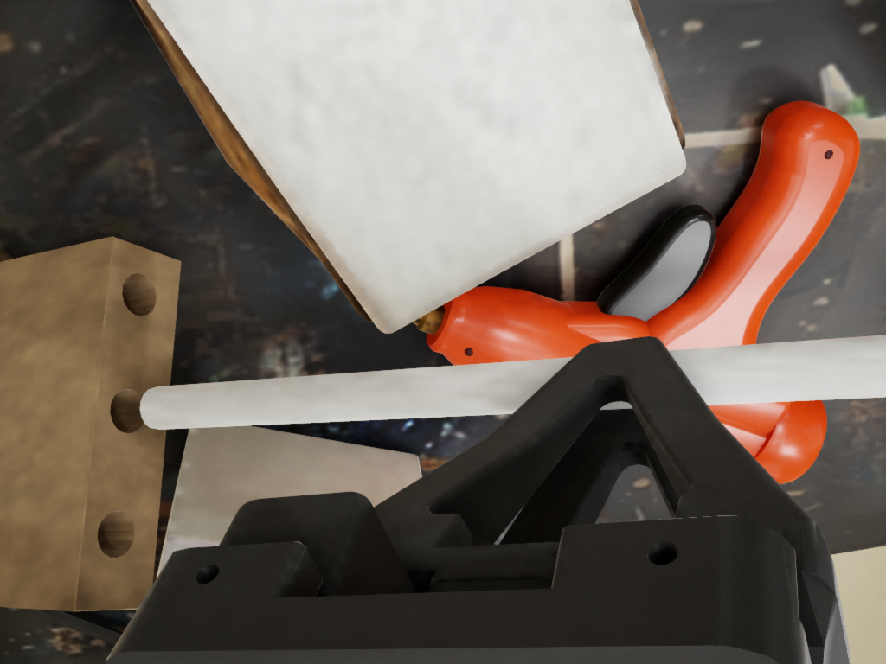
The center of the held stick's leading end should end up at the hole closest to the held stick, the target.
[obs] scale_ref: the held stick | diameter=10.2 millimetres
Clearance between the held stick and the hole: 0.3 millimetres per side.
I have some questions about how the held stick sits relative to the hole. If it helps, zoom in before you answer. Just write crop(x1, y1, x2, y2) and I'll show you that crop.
crop(60, 300, 300, 540)
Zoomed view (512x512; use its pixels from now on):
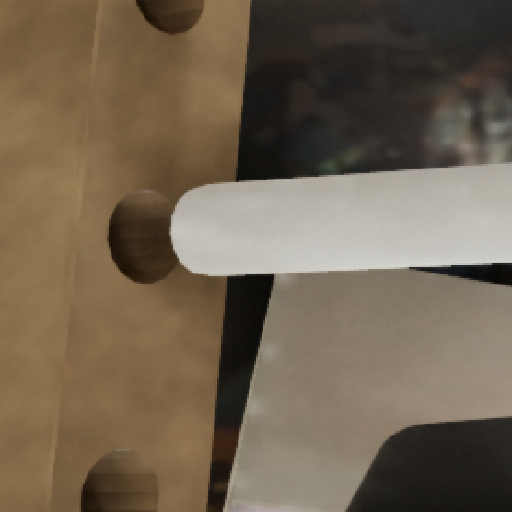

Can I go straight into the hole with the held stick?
Not yet. Tilt the held stick's tail end 4° to the near side, pivoting on its leading end. Then push it straight in.

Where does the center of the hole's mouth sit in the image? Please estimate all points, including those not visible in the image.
[146, 236]

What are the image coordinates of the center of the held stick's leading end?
[202, 230]

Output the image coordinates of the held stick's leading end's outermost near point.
[169, 233]

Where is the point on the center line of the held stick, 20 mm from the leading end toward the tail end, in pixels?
[340, 222]

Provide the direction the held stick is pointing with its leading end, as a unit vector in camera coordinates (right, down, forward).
[-0.89, 0.08, 0.45]

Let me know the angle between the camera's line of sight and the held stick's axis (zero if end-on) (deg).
47

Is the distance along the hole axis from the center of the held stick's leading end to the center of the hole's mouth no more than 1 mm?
no

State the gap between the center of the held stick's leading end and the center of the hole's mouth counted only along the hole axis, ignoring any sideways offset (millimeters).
9.5

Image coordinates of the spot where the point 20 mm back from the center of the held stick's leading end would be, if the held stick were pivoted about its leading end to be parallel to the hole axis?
[331, 218]

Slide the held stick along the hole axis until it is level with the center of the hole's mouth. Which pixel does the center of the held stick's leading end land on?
[144, 235]
